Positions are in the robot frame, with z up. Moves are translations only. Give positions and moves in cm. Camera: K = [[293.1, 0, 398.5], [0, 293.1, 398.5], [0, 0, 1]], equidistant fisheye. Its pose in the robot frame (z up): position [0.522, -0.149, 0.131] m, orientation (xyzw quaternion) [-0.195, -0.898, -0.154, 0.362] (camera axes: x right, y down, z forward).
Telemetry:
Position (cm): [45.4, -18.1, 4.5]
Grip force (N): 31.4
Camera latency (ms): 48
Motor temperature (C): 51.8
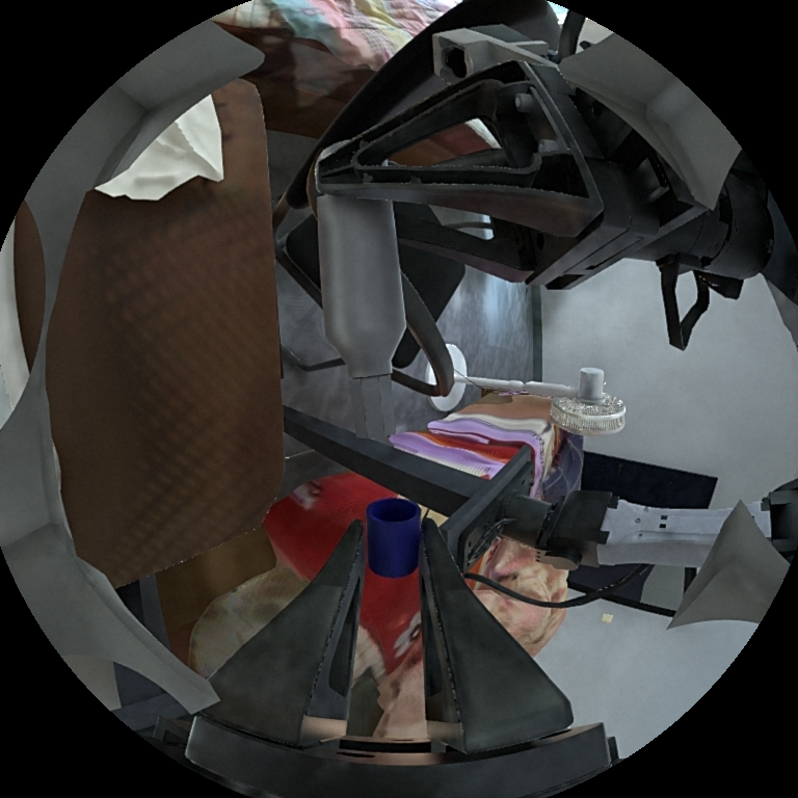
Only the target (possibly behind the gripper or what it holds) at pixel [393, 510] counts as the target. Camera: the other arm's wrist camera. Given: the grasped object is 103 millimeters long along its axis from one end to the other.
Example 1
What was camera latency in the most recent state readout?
48 ms
